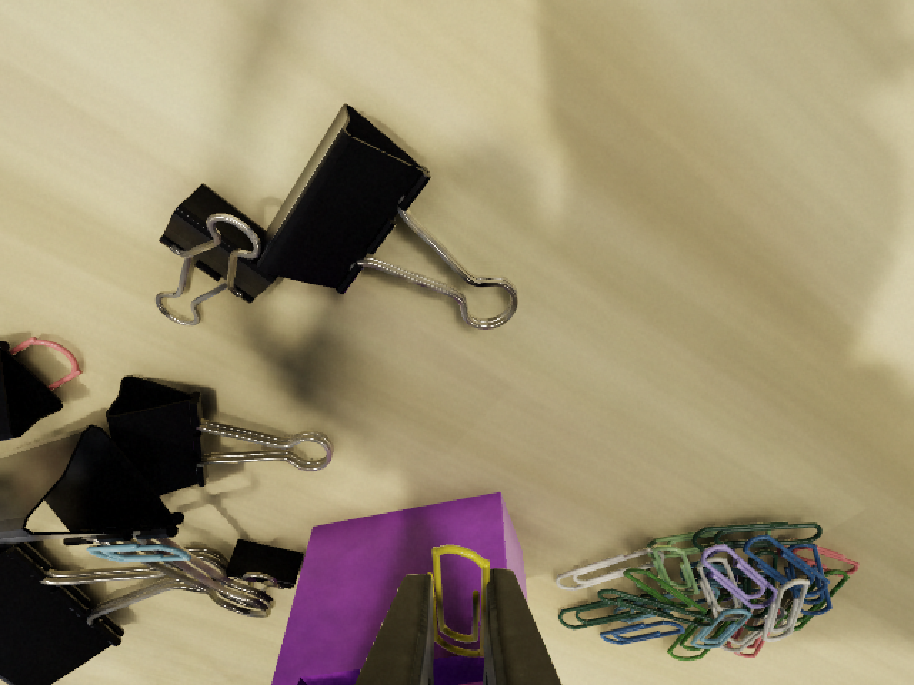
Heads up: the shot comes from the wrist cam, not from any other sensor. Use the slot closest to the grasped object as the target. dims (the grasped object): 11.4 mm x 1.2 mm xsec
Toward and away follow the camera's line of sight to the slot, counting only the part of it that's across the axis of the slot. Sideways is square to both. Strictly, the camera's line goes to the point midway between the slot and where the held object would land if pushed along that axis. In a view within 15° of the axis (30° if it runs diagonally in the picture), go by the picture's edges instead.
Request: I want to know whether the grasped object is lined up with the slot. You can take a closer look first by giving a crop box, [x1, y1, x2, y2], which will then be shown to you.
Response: [300, 445, 540, 685]
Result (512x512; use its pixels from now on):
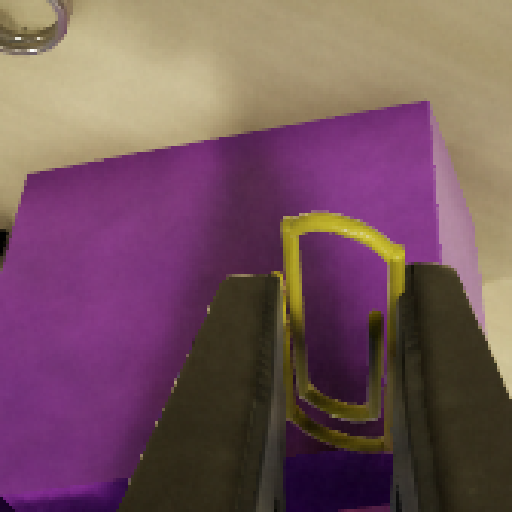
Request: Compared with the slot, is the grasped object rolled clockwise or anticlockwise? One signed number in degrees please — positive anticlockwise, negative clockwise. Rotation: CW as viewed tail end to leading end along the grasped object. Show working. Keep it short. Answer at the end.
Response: Across its leading end, its midline runs from (302, 431) to (377, 455)
Matched to the slot, that would run from (300, 443) to (378, 442)
So it's rolled about 17° clockwise
Answer: -17
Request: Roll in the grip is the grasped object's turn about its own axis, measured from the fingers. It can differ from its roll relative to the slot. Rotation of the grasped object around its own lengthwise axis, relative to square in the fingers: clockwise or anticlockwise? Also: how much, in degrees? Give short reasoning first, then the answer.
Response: Across its leading end, its midline runs from (302, 431) to (377, 455)
Square in the fingers, that would run from (300, 443) to (378, 442)
So it's rolled about 17° clockwise
Answer: Clockwise, 17°
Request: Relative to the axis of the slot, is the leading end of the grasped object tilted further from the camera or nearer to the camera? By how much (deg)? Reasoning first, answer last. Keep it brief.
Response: Leading end at (339, 443)
30 mm back along its center line: (335, 292)
If it were straight, that would be at (239, 271)
The difference has a component of 65.3 px nearer to the camera
At about 10.46 px/mm, that's 65.3 / 10.46 = 6.2 mm
Its tail end leans asin(6.2 / 30) = 12° that way, so its leading end points further from the camera
Answer: Further, 12°
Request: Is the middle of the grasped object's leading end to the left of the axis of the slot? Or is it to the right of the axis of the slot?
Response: Right
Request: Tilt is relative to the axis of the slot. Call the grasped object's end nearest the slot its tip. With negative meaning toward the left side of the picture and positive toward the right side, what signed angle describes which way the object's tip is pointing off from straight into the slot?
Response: -10°
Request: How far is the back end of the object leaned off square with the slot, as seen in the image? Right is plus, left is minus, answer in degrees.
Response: 10°
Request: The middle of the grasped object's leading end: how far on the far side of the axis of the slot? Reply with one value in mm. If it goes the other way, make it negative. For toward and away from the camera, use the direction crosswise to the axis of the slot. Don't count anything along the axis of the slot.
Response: 1.3
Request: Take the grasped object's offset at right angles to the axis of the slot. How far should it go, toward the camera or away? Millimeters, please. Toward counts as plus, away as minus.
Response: +1.3 mm
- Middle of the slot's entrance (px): (321, 481)
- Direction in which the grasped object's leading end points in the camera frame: [0.01, 0.77, 0.64]
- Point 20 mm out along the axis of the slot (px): (255, 376)
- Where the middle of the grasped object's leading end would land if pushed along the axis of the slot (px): (342, 447)
